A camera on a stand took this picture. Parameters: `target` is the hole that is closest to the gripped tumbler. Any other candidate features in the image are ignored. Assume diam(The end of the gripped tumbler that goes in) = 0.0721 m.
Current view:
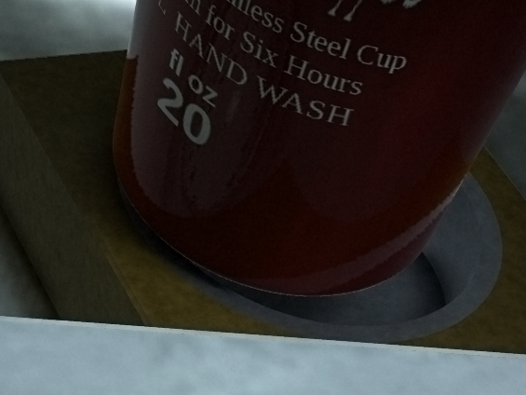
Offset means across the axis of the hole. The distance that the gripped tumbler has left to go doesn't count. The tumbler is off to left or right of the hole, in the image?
Left
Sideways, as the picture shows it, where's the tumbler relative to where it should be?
Too far left
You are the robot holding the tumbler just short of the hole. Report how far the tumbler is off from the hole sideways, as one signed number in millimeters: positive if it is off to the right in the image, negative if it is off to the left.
-9.1 mm
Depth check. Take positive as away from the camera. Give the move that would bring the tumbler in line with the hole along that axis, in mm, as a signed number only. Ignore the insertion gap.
+2.9
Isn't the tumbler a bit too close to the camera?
Yes
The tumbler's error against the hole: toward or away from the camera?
Toward
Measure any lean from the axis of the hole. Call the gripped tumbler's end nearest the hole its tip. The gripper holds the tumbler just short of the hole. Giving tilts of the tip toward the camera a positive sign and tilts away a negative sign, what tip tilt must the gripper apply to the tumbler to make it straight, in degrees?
+5°
